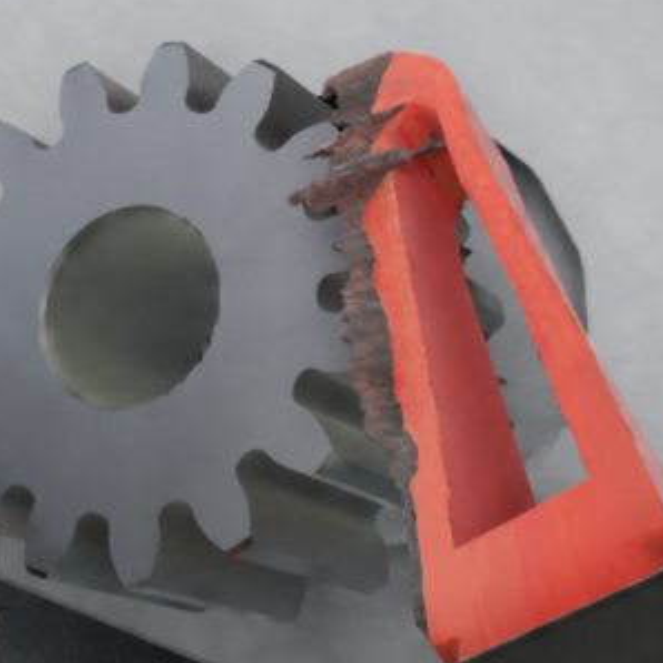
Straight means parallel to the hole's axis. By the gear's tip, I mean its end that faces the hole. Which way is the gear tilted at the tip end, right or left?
Right
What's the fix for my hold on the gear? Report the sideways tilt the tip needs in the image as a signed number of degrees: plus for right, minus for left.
-13°
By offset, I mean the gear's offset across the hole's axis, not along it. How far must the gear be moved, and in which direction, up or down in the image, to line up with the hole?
0.8 mm down
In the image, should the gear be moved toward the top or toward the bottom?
Bottom
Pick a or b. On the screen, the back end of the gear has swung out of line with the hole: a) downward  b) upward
b
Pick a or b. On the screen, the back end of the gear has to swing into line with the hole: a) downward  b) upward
a
